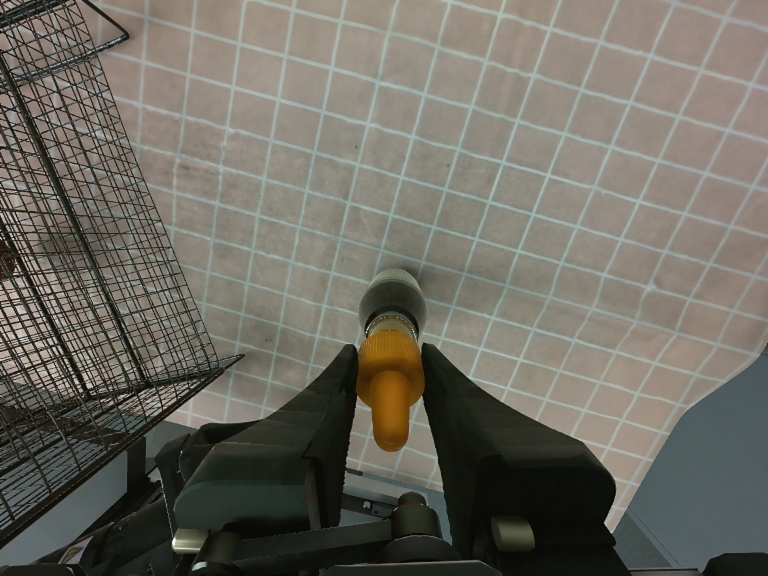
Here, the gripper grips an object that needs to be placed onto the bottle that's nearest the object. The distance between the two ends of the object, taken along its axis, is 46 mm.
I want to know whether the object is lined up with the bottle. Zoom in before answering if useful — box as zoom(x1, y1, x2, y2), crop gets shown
zoom(300, 270, 480, 450)
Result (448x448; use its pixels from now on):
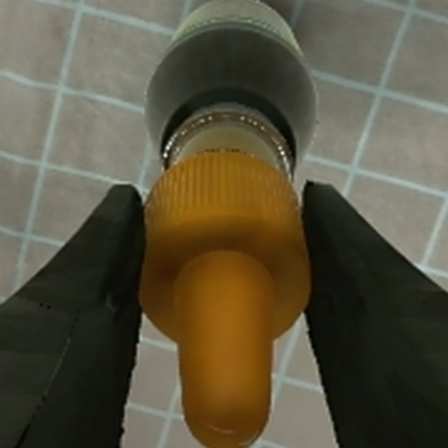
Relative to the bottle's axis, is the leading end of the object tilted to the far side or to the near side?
Near side
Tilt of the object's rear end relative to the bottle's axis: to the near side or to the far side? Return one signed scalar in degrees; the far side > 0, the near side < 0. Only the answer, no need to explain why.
8
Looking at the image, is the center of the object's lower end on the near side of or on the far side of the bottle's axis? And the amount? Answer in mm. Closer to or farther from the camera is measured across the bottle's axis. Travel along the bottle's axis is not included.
Far side, 0.2 mm
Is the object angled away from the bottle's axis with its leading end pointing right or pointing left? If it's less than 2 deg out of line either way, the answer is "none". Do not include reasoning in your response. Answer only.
Left
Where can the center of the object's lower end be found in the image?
(222, 218)
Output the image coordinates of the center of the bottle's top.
(223, 206)
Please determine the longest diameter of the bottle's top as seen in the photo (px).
123 px
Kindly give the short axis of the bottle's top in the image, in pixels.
113 px
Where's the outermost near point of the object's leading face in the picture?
(228, 148)
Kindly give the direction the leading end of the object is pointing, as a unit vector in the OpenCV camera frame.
[0.00, -0.33, 0.94]
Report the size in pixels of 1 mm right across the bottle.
4.9
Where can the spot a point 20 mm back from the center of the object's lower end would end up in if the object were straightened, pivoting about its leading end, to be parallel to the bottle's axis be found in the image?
(217, 276)
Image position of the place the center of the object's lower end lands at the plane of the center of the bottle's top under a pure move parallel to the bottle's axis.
(222, 207)
